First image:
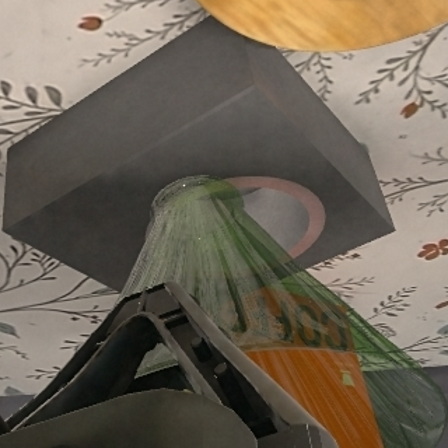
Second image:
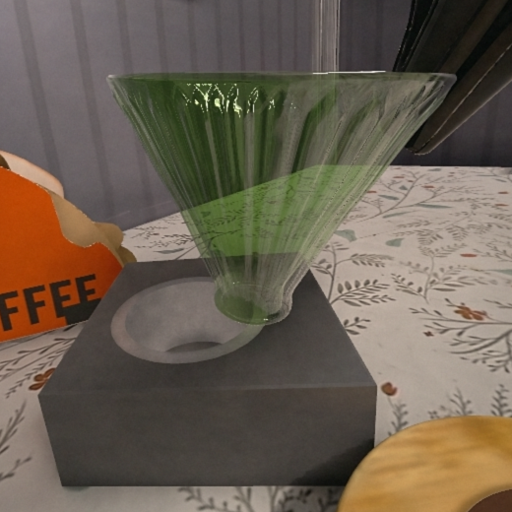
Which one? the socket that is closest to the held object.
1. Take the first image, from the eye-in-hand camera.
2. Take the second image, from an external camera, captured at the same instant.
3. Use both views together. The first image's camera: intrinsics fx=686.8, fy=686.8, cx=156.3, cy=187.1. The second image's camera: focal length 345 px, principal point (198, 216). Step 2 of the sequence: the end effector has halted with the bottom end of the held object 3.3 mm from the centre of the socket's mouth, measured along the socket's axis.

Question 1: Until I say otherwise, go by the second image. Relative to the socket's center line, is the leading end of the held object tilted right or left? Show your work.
Leading end at (252, 301)
50 mm back along its center line: (260, 177)
If it were straight, that would be at (244, 175)
The difference has a component of 14.3 px right
At about 2.9 px/mm, that's 14.3 / 2.9 = 4.9 mm
Its back end leans asin(4.9 / 50) = 6° that way, so its leading end points left
Answer: Left
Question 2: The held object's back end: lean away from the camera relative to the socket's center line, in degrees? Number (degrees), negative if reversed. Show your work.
Leading end at (252, 301)
50 mm back along its center line: (260, 177)
If it were straight, that would be at (244, 175)
The difference has a component of 2.7 px toward the camera
At about 0.6 px/mm, that's 2.7 / 0.6 = 4.5 mm
Its back end leans asin(4.5 / 50) = 5° that way, so its leading end points away from the camera
Answer: -5
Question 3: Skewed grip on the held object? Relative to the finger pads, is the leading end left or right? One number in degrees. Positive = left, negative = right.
-21
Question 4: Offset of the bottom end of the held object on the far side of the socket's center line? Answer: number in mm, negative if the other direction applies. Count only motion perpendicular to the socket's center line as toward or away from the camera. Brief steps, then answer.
The second image: leading end at (252, 301), socket at (189, 310)
The first image: leading end at (196, 208), socket at (235, 232)
Let g be the gap along the axis, d the offset away from the second image's camera, and s the offset to the right in the second image
s ≈ 25.1 mm
In the second image it looks 0.3 mm out along the axis: 0.86 g + 0.5 d - 0.05 s = 0.3
In the first image it looks -10.5 mm across the axis (right is positive): -0.86 d - 0.5 s = -10.5
Solving: g = 3.2 mm, d = -2.4 mm
Answer: -2.4
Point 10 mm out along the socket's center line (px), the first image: (239, 257)
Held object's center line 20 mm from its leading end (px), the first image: (205, 256)
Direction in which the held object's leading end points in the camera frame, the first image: [-0.08, -0.70, 0.71]
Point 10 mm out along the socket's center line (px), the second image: (186, 288)
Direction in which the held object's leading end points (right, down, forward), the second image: [0.00, 0.93, 0.36]
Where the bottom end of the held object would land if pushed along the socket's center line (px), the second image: (252, 309)
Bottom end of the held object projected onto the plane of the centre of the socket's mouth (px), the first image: (195, 200)
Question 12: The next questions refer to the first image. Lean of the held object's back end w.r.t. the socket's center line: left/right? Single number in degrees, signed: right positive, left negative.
1
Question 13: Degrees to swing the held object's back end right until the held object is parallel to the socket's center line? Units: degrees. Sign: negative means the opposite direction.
-1
